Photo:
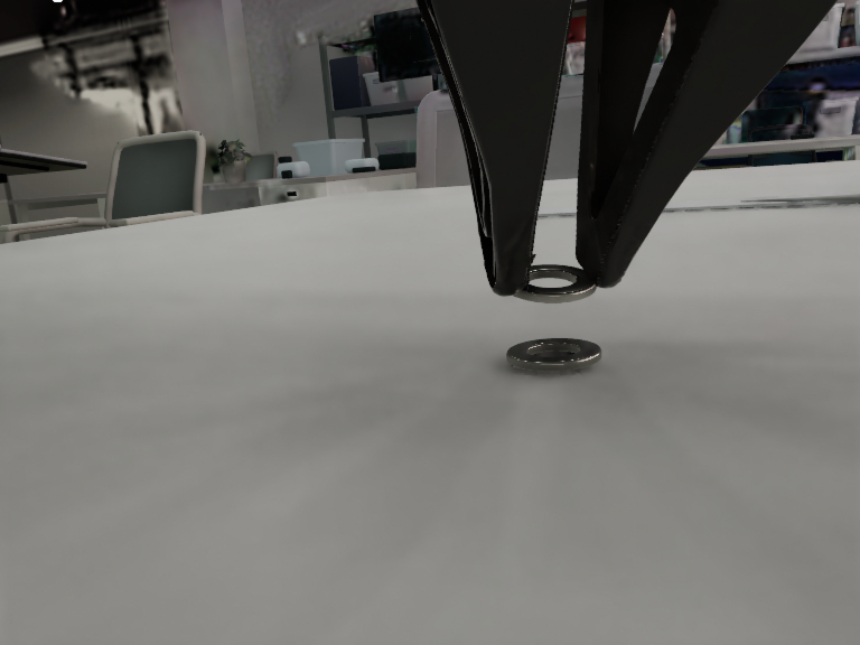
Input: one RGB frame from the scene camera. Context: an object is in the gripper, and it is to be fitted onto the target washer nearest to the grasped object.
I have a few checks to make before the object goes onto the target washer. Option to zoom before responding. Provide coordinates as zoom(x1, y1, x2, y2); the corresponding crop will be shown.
zoom(490, 230, 650, 390)
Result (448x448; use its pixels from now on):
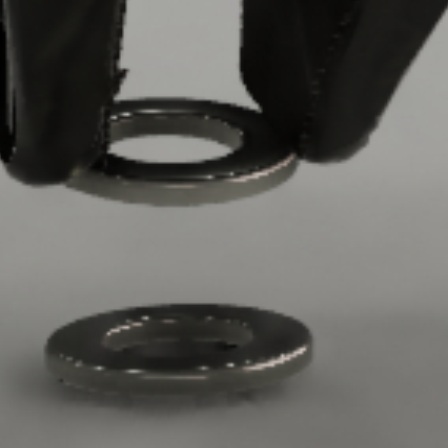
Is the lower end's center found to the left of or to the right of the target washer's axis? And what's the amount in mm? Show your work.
Lower end at (167, 160), target washer at (177, 333)
Gap along the axis ≈ 11.5 mm
Pushed straight on, it lands at (174, 304)
Its miss has a component of 1.4 px to the left
Scale that way ≈ 13.37 px/mm
Offset = 1.4 / 13.37 = 0.1 mm
So: 0.1 mm left
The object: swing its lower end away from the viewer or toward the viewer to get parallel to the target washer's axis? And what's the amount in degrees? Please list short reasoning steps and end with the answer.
If it were straight, the object would be seen about 80° from end-on
It's seen about 70° from end-on
Its rear end leans 80 - 70 = 10° toward the viewer, so its lower end points away from the viewer
So: 10° toward
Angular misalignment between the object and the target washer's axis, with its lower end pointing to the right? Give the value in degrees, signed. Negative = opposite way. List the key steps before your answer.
Lower end at (167, 160)
10 mm back along its center line: (171, 35)
If it were straight, that would be at (162, 31)
The difference has a component of 8.8 px to the right
At about 13.48 px/mm, that's 8.8 / 13.48 = 0.7 mm
Its rear end leans asin(0.7 / 10) = 4° that way, so its lower end points to the left
So: -4
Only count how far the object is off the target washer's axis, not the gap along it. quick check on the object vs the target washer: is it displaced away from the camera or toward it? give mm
away from the camera, 8.8 mm
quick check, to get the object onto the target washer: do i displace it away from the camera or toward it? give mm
toward the camera, 8.8 mm
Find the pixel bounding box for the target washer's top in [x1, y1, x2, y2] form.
[43, 301, 313, 370]
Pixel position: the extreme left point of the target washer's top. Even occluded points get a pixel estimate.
(43, 338)
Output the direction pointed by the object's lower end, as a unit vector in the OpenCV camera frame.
[0.04, 0.92, 0.39]
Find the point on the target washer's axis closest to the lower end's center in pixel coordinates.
(170, 181)
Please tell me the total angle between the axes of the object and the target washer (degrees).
11
